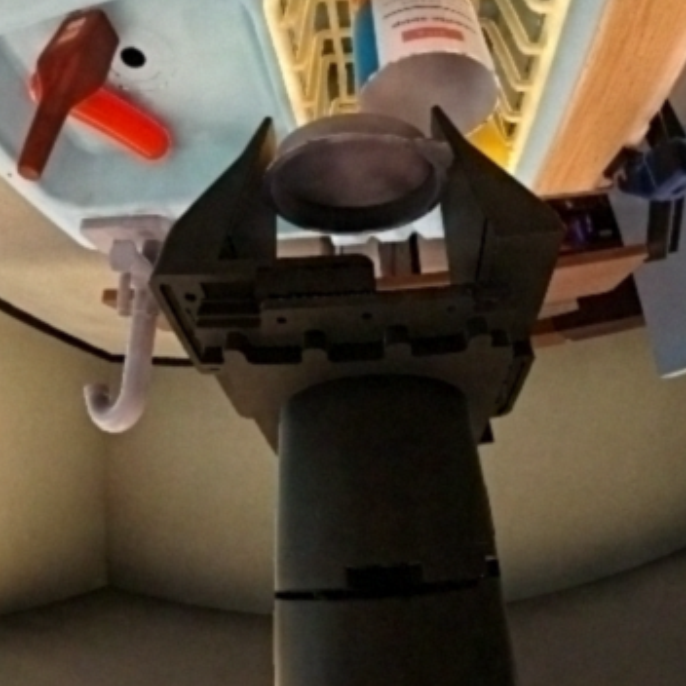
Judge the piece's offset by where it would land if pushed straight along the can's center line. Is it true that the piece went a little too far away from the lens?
No
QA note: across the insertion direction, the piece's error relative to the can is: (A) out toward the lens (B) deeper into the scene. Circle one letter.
A
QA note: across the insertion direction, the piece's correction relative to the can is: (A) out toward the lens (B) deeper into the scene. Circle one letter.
B
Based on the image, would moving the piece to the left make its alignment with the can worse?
Yes
